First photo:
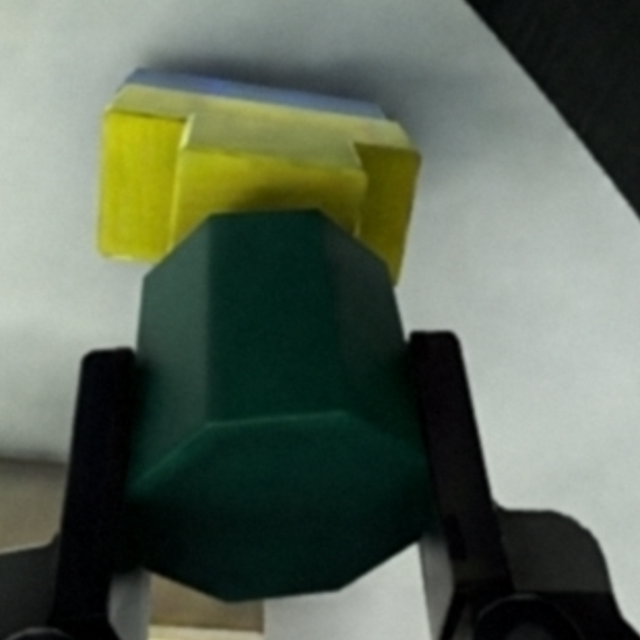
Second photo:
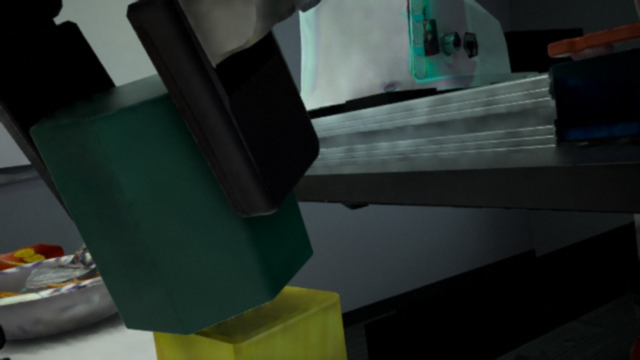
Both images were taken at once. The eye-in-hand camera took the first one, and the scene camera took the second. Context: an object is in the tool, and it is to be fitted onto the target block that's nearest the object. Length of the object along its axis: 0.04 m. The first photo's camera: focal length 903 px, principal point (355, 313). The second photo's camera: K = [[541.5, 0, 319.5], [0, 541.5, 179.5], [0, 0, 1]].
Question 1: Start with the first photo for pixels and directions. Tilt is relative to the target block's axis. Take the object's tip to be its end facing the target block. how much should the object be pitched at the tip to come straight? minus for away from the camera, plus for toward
-18°

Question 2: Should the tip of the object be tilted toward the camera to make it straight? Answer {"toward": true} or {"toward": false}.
{"toward": false}

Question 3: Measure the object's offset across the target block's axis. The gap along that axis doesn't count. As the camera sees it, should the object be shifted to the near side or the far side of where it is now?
the near side

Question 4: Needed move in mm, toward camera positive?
6.7 mm

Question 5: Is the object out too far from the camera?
Yes
